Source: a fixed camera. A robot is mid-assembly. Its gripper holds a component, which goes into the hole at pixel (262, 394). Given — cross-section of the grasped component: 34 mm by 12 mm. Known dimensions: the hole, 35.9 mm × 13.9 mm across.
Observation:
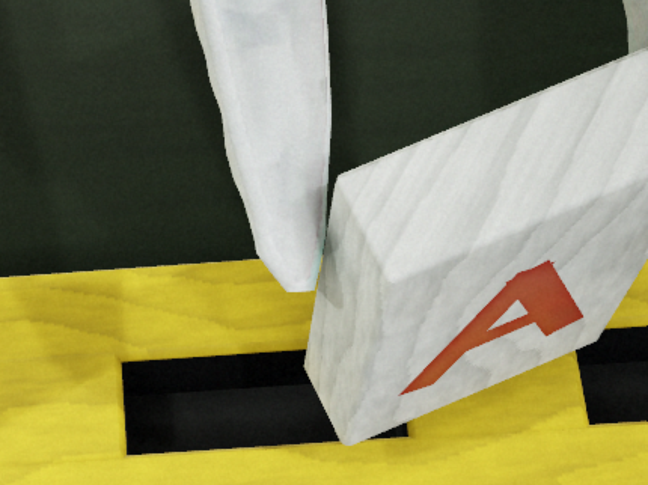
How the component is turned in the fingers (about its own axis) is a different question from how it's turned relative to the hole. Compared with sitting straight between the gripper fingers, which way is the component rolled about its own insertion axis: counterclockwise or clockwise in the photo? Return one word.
counterclockwise
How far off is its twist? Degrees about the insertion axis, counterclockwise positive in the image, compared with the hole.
+20
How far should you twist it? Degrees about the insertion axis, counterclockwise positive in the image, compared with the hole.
-20
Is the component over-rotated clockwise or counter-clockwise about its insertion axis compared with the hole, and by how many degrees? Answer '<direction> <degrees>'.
counter-clockwise 20
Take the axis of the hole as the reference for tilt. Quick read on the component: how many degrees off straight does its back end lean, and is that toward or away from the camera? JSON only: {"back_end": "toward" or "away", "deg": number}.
{"back_end": "toward", "deg": 8}
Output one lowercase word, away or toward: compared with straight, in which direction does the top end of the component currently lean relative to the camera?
toward
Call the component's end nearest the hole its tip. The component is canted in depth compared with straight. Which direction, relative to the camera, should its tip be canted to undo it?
Toward the camera
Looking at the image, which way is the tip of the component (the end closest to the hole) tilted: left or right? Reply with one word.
left
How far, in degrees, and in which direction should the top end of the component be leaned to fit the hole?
2° to the left
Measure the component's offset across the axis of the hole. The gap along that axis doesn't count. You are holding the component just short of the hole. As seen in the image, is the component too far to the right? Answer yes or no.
Yes
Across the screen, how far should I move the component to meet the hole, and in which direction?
22 mm to the left
